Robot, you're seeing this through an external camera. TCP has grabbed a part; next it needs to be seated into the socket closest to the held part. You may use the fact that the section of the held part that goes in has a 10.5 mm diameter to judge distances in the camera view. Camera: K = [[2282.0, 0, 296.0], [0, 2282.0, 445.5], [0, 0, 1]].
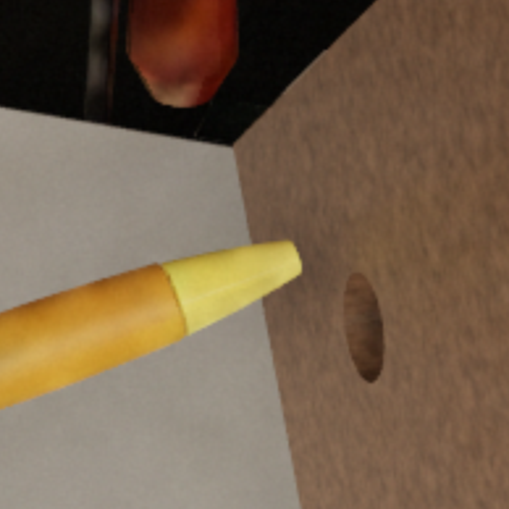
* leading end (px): [296, 256]
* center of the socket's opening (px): [363, 327]
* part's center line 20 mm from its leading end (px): [136, 313]
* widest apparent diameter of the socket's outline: 112 px
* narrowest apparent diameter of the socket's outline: 38 px
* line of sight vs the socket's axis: 70°
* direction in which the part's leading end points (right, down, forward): [0.93, -0.34, 0.16]
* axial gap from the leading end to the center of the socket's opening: 5.0 mm
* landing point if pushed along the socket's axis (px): [335, 250]
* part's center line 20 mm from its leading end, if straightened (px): [131, 277]
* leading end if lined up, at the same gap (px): [323, 333]

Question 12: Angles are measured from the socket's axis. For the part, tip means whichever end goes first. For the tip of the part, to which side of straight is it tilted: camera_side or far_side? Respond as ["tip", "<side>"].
["tip", "camera_side"]

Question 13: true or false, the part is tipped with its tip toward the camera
true

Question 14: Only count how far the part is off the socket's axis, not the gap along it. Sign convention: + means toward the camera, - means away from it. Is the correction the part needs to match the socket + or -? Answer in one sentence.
The correction is +.

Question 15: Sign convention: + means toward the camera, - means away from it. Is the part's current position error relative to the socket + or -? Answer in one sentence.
The error is -.

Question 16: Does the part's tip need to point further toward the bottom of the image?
Yes
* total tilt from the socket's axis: 14°
